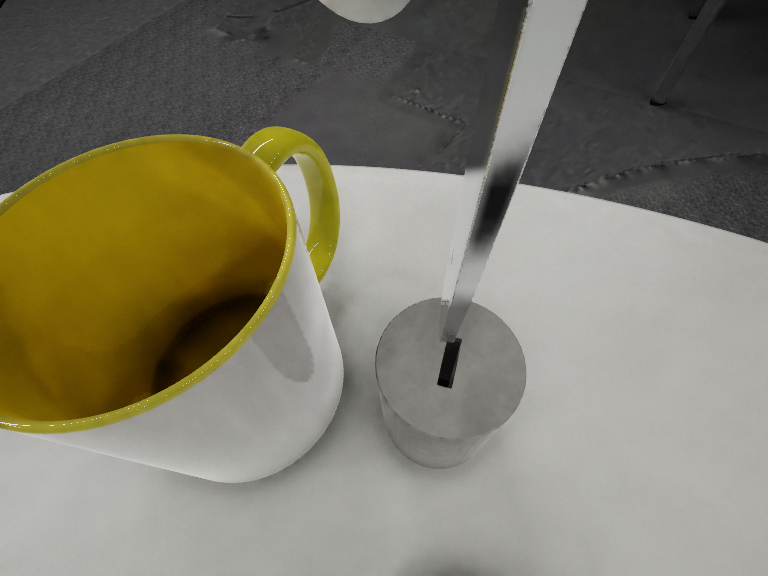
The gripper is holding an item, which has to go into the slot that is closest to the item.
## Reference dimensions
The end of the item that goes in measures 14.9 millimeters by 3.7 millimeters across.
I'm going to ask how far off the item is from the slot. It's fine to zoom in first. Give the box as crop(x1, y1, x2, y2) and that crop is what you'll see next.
crop(240, 150, 550, 460)
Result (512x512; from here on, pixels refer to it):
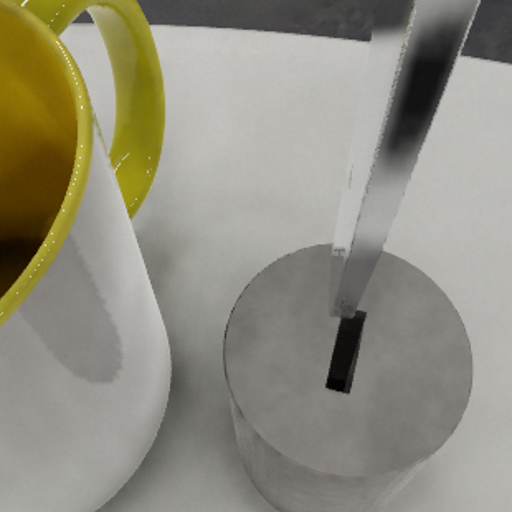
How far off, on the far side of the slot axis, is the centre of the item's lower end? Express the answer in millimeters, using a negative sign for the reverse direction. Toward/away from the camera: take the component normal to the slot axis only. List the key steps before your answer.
Lower end at (340, 289), slot at (346, 348)
Gap along the axis ≈ 14.2 mm
Pushed straight in, it lands at (332, 324)
Its miss has a component of 20.7 px farther from the camera
Scale that way ≈ 5.26 px/mm
Offset = 20.7 / 5.26 = 3.9 mm
Answer: +3.9
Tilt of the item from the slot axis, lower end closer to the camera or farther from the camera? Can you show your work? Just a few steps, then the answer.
If it were straight, the item would be seen about 27° from end-on
It's seen about 19° from end-on
Its back end leans 27 - 19 = 8° closer to the camera, so its lower end points farther from the camera
Answer: farther
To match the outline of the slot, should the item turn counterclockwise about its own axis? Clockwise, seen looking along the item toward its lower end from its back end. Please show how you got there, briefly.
Across its lower end, its midline runs from (329, 288) to (351, 289)
Matched to the slot, that would run from (329, 286) to (350, 291)
So it's rolled about 11° counterclockwise
Answer: no
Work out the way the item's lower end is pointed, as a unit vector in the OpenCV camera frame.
[0.06, 0.40, 0.91]
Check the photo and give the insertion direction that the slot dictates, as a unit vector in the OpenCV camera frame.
[0.04, 0.52, 0.85]
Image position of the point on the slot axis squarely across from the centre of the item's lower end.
(355, 316)
